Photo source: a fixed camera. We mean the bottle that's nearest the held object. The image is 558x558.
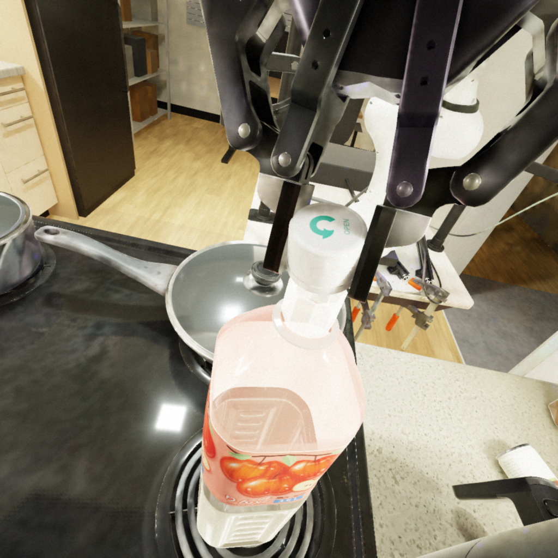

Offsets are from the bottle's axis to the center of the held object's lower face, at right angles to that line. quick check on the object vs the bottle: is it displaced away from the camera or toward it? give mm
away from the camera, 5 mm

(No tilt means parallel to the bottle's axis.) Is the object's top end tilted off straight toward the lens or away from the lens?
Toward the lens, 13 degrees.

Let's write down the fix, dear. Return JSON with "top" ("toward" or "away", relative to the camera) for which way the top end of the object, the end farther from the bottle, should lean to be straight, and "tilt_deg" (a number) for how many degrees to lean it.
{"top": "away", "tilt_deg": 13}

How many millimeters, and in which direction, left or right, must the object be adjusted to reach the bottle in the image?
1 mm, right

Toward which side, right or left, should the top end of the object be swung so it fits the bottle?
right

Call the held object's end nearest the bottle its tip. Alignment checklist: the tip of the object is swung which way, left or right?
right

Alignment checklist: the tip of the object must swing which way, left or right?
left
